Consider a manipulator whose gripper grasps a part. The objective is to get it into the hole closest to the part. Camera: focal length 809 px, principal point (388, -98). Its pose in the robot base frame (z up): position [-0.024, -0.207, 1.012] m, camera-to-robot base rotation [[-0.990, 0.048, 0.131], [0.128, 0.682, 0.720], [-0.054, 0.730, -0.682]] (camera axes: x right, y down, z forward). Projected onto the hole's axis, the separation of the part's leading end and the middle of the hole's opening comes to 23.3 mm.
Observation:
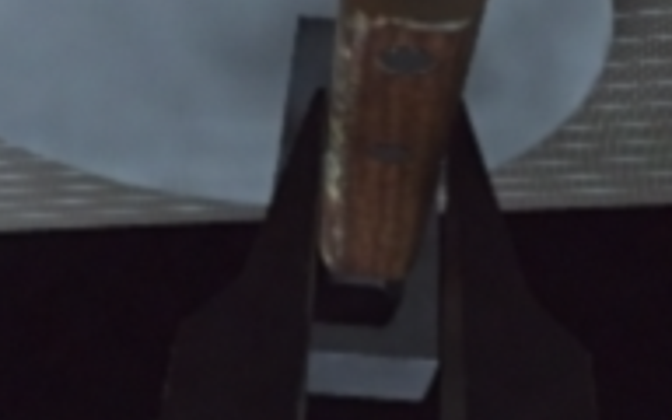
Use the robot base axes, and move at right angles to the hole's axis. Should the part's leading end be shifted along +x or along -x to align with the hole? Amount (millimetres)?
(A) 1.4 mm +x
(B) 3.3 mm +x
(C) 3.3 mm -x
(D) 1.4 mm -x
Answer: B

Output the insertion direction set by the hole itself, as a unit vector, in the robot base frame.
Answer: [0.20, 0.98, 0.00]

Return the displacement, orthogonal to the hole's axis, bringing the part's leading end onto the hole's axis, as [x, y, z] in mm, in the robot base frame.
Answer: [3.3, -0.7, -0.5]

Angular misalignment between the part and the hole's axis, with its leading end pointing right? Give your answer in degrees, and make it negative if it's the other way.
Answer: 0

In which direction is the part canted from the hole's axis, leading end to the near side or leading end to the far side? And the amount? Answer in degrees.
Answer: 5 deg to the far side

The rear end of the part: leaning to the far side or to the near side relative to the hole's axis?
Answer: Near side

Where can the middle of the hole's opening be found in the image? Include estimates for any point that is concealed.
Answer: (348, 282)

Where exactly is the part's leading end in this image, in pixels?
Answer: (369, 247)

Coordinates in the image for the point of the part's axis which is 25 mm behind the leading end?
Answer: (377, 206)

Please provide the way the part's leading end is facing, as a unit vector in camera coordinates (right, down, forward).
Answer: [-0.07, 0.62, 0.78]

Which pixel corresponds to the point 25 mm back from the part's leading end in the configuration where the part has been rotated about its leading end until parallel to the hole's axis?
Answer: (378, 194)

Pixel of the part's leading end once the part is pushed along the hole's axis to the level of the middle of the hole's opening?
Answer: (363, 285)
